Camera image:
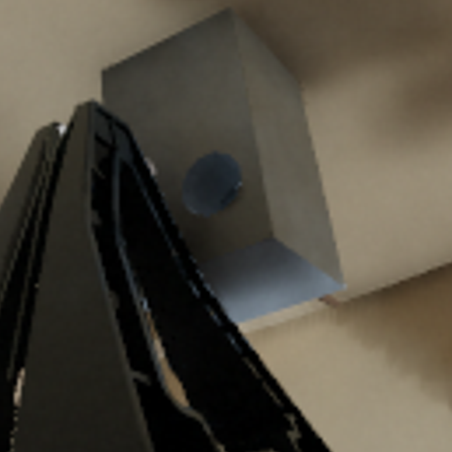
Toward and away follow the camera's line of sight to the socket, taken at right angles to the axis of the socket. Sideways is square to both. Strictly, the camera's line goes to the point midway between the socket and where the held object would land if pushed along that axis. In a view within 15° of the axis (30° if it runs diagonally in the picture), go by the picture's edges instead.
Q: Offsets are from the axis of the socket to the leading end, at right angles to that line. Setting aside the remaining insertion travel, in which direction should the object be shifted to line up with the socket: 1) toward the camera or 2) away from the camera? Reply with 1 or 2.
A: 1
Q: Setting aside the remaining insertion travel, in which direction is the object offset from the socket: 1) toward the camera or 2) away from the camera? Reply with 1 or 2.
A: 2
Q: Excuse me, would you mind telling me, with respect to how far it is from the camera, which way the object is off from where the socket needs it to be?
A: Too far from the camera
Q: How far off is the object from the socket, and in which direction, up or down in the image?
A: 7.9 mm down
